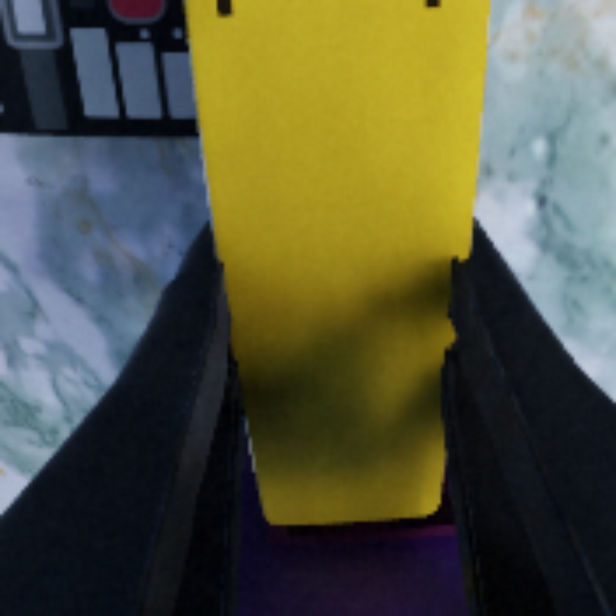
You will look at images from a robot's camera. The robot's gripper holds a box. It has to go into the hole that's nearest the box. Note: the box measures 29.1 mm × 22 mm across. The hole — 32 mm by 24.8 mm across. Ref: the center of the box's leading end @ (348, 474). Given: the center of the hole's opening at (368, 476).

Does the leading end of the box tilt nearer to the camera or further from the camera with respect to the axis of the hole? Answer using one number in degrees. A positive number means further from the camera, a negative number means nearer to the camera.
1
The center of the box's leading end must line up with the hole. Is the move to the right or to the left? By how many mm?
Right, 3.6 mm
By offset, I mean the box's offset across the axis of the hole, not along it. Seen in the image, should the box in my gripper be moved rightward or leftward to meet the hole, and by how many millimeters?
Rightward, 3.6 mm
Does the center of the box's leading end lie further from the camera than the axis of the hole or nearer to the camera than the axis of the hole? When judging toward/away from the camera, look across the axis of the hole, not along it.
Nearer
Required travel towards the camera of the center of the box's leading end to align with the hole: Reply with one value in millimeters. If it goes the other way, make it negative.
-3.1
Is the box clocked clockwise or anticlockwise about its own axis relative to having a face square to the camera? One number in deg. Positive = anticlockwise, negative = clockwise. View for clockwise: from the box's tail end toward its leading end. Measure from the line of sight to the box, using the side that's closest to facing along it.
3
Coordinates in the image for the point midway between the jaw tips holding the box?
(342, 251)
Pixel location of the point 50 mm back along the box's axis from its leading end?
(342, 290)
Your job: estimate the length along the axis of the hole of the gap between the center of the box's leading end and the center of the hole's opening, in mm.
6.1 mm
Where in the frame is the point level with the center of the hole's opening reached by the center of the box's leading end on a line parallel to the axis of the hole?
(348, 490)
